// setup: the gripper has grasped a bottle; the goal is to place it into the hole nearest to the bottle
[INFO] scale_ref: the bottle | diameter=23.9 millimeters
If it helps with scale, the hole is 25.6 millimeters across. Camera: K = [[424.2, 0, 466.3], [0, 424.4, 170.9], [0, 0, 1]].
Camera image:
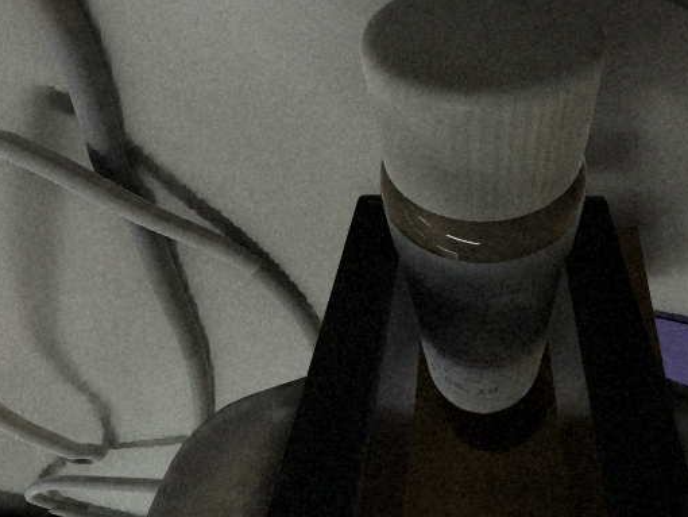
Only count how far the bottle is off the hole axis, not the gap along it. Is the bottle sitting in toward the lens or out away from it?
out
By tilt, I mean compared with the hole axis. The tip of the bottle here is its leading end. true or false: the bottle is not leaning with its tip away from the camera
false
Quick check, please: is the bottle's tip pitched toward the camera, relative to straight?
No
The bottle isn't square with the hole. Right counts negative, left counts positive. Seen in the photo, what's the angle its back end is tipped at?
-8°
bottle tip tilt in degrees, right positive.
-8
